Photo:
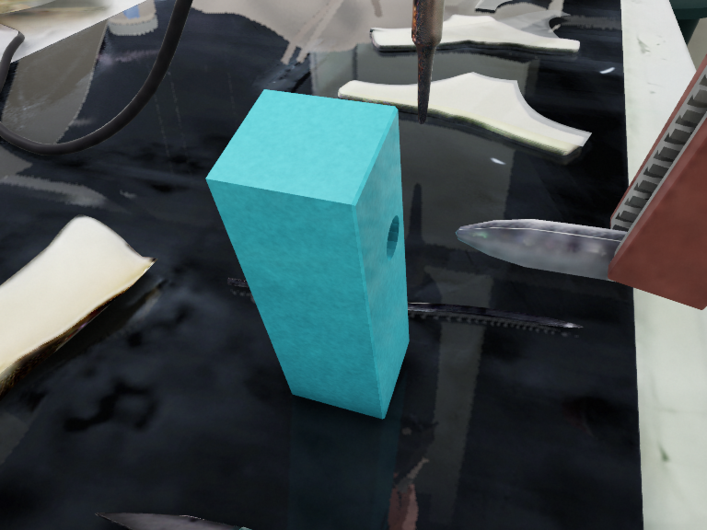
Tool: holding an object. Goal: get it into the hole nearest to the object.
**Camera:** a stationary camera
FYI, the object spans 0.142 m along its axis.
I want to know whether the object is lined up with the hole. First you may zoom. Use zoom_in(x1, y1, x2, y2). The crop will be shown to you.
zoom_in(350, 60, 640, 350)
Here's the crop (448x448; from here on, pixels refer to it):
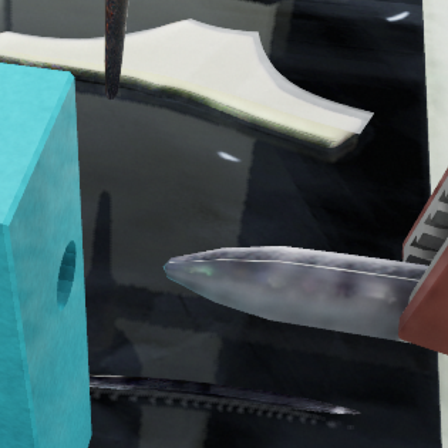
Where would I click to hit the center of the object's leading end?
[163, 267]
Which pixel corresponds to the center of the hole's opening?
[66, 275]
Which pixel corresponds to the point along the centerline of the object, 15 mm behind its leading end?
[266, 283]
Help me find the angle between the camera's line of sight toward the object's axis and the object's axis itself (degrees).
83.1
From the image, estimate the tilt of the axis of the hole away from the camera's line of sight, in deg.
77.6
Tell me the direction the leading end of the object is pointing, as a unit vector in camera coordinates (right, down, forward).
[-0.95, -0.17, 0.27]
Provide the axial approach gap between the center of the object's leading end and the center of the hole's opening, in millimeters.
14
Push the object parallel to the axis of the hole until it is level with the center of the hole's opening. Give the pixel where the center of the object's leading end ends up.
[71, 250]
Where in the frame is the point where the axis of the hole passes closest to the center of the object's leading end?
[158, 293]
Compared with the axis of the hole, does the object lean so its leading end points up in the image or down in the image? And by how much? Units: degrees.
1.3° down
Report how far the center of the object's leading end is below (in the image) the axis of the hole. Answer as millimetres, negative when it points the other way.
-4
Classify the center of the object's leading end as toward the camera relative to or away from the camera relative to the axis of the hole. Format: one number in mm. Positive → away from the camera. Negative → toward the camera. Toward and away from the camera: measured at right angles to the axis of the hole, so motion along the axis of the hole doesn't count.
0
